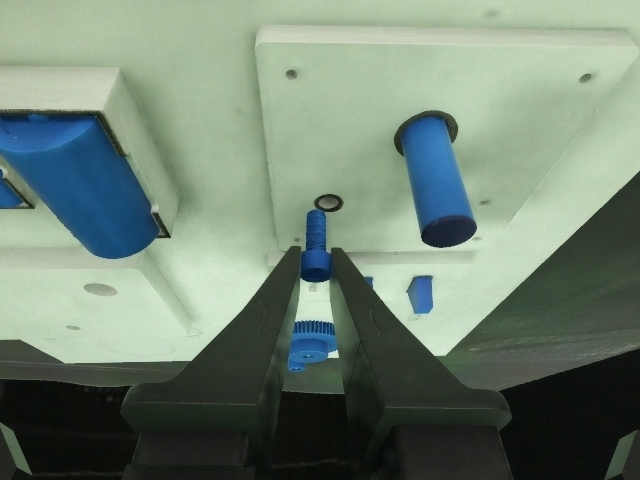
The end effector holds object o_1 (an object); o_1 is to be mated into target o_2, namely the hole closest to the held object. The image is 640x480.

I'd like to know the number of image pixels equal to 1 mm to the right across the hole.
2.3
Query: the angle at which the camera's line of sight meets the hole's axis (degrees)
52°
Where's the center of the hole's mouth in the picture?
[328, 203]
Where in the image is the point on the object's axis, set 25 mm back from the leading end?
[315, 269]
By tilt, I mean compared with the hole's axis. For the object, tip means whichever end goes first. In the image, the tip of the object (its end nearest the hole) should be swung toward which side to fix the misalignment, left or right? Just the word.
left
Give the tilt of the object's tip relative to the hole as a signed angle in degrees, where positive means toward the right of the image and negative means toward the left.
+2°
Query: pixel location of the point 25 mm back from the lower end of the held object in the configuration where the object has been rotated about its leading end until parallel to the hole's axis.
[317, 269]
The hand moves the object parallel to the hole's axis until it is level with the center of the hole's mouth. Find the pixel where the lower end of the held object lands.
[315, 197]
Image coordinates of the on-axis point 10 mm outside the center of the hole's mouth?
[329, 222]
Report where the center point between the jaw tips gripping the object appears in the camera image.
[319, 252]
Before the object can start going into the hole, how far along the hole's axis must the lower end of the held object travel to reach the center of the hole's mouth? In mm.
9 mm
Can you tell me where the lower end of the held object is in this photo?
[316, 215]
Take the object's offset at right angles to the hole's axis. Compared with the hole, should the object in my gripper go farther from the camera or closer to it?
It should go farther from the camera.
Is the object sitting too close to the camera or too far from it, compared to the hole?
Too close
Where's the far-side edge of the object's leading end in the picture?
[316, 221]
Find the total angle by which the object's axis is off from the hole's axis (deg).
2°
